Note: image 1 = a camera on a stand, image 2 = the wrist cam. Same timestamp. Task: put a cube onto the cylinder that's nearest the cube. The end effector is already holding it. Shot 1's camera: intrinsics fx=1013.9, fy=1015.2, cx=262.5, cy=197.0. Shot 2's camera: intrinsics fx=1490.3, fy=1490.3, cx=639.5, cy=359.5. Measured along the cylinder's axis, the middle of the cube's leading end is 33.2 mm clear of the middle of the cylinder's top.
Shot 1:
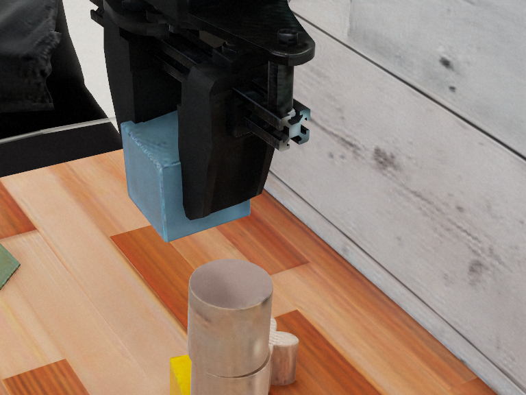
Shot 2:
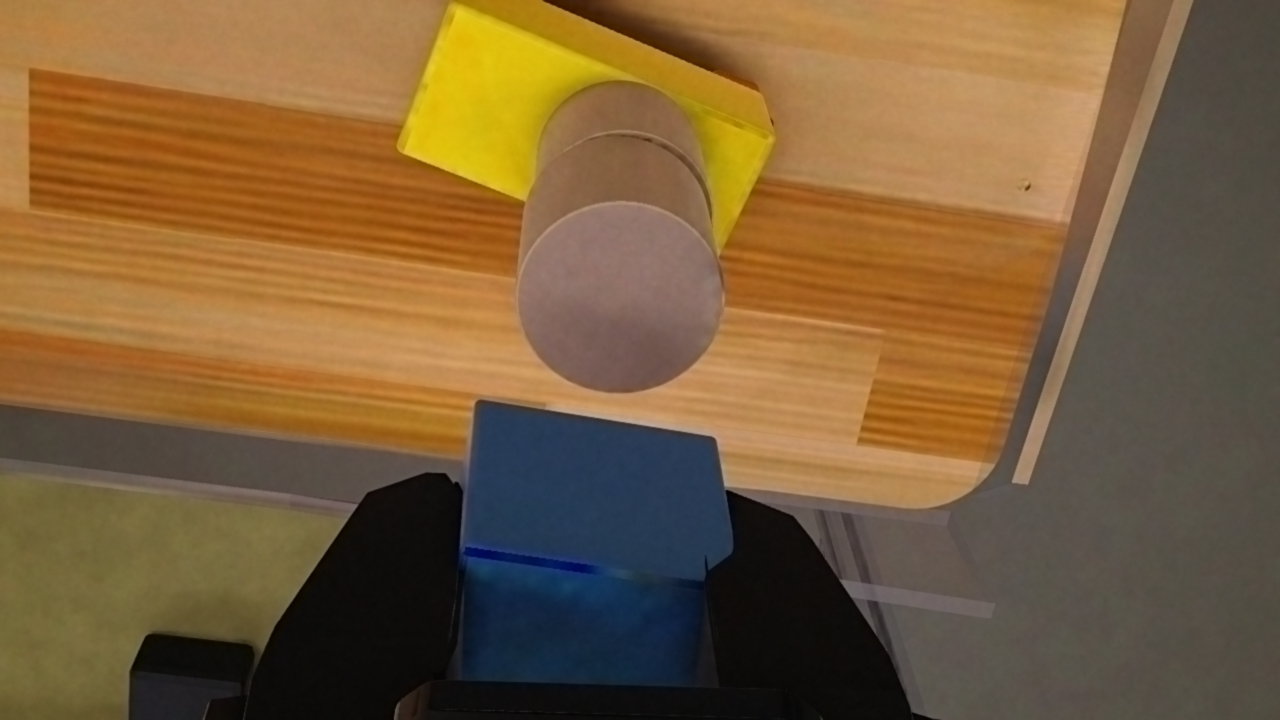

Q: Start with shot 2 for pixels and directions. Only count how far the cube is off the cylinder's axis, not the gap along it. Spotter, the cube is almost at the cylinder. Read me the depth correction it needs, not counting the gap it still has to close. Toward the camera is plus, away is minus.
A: +14.2 mm
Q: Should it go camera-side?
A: Yes.
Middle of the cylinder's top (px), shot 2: x=620, y=301
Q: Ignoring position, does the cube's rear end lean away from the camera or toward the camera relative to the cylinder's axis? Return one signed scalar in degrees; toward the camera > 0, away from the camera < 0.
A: -5
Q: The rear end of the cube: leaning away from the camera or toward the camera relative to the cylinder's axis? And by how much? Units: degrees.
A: Away, 5°
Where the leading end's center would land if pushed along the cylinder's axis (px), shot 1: x=186, y=288
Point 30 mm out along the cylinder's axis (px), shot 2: x=626, y=400
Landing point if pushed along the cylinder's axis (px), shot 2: x=574, y=394
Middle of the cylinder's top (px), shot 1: x=231, y=282
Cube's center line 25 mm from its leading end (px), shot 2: x=573, y=655
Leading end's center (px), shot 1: x=188, y=206
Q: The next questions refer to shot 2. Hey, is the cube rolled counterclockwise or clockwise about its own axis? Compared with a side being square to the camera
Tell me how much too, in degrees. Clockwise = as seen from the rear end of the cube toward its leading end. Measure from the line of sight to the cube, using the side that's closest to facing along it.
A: Clockwise, 11°
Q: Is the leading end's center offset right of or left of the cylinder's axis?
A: Left
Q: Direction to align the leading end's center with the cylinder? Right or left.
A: Right
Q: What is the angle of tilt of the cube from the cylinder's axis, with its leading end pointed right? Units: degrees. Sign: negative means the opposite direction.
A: 0
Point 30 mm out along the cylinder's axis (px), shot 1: x=235, y=209
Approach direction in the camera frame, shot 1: [-0.06, 0.85, 0.53]
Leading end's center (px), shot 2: x=572, y=517
